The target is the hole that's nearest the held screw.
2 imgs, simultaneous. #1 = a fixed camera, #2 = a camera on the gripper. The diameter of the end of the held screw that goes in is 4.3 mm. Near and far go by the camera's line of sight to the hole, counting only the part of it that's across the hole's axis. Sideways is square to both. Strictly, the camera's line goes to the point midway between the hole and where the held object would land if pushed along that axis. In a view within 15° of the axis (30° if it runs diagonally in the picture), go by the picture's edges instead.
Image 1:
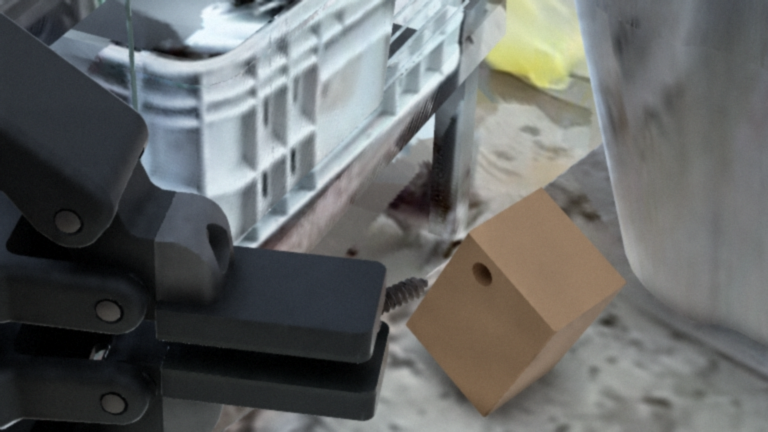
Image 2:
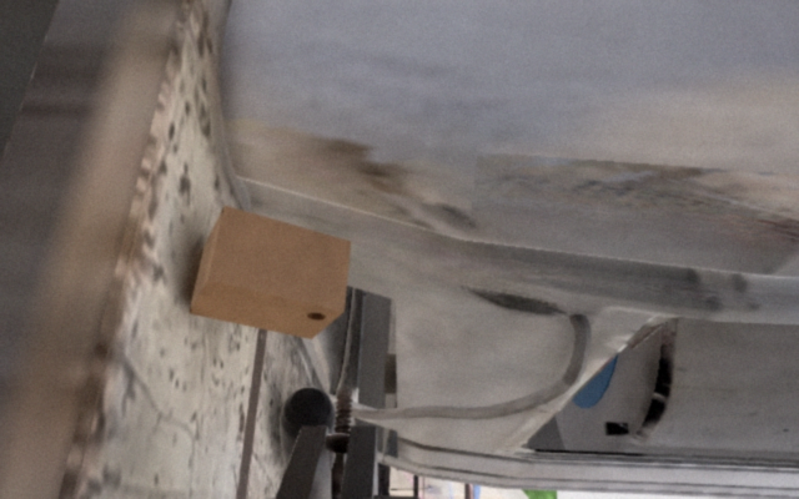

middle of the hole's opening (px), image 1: (482, 274)
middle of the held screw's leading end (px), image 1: (426, 282)
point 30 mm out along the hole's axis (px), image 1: (374, 343)
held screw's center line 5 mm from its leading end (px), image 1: (405, 292)
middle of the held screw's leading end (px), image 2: (345, 387)
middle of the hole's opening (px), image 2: (316, 316)
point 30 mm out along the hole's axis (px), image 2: (303, 426)
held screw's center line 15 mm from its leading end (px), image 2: (340, 443)
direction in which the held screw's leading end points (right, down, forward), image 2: [0.02, -0.80, 0.60]
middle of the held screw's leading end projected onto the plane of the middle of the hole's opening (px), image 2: (351, 321)
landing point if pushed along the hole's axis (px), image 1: (493, 240)

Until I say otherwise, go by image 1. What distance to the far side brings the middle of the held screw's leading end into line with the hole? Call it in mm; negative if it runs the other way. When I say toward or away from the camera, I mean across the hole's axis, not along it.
8.9

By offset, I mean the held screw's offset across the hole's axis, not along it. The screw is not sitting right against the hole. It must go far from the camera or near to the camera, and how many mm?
Far from the camera, by 8.9 mm.

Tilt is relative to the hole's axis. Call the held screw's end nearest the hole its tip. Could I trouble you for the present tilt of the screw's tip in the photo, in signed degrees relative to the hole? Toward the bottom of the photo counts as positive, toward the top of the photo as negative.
+6.7°

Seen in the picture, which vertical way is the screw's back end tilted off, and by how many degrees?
Up, 6.7°
